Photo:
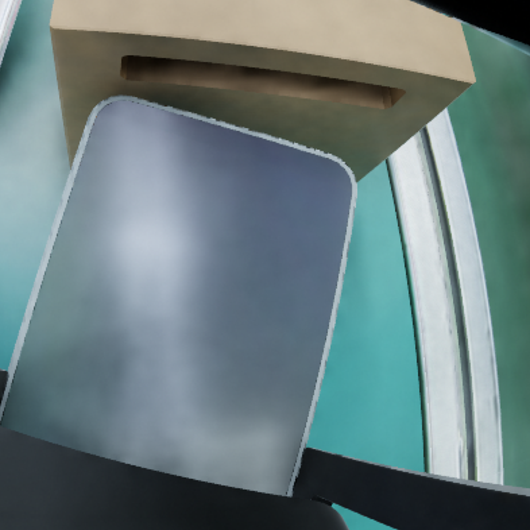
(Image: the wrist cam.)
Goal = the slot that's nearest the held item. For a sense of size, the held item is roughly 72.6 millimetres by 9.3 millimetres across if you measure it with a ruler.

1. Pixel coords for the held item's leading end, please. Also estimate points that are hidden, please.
(231,130)
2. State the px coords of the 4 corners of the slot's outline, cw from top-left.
(121,54), (408,90), (388,110), (119,79)
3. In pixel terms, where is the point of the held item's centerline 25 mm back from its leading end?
(210,218)
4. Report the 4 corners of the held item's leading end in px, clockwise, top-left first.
(114,90), (348,158), (336,169), (113,105)
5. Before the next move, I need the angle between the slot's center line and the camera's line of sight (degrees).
59
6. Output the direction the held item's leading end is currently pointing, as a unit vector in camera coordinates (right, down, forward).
[0.26, -0.92, 0.28]
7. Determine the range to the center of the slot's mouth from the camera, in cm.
13.8 cm
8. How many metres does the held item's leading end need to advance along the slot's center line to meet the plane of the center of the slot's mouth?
0.008 m
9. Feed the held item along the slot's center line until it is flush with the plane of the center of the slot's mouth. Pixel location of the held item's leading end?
(230,102)
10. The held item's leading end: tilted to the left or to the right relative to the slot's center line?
right
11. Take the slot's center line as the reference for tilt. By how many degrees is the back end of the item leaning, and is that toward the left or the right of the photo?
12°, toward the left.
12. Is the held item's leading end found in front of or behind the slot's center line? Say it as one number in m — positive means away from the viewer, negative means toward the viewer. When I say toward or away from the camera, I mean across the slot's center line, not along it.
0.010
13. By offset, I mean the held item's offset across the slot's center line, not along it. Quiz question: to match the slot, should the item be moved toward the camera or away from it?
Toward it
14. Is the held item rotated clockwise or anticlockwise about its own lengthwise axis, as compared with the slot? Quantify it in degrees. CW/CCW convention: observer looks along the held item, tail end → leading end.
0 degrees
